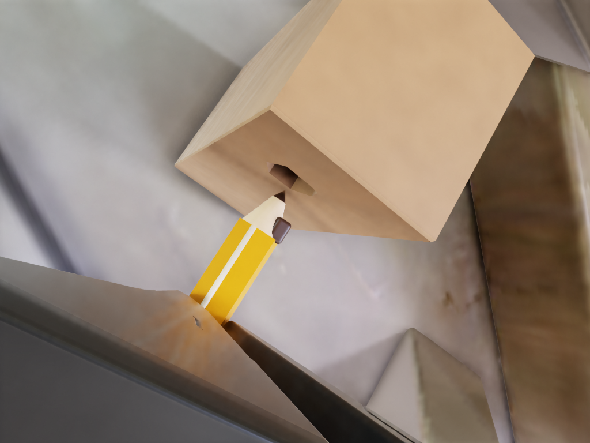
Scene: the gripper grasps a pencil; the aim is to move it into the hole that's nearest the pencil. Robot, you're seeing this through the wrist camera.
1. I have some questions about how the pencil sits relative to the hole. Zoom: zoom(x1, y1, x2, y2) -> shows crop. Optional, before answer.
zoom(110, 160, 360, 410)
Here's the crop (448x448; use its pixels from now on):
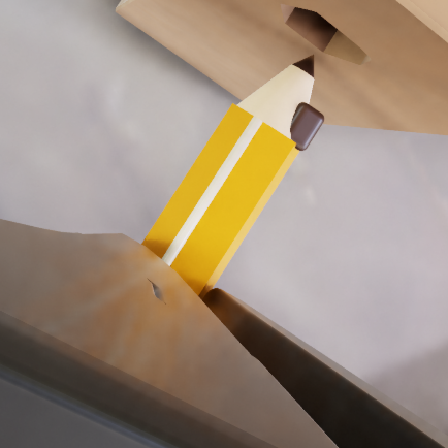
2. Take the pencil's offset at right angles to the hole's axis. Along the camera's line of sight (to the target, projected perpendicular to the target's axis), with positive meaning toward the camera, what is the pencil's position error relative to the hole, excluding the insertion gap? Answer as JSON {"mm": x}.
{"mm": -9}
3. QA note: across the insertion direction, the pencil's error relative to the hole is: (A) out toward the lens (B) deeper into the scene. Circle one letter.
B
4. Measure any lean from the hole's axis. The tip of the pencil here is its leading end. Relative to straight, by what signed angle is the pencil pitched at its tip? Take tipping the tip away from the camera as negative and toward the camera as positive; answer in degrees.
+7°
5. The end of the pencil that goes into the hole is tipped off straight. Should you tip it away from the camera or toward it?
away
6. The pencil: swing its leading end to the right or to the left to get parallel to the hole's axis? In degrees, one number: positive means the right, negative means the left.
0
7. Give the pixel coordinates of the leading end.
(314, 54)
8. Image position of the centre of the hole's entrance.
(323, 35)
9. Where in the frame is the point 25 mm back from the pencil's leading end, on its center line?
(197, 236)
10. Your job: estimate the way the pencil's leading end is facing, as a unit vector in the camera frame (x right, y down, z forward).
[0.53, -0.84, 0.09]
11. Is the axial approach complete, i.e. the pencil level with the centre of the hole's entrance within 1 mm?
yes
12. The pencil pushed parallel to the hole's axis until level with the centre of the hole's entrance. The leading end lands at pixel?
(314, 53)
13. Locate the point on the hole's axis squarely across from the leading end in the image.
(322, 35)
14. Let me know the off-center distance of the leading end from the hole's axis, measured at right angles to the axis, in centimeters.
0.9 cm
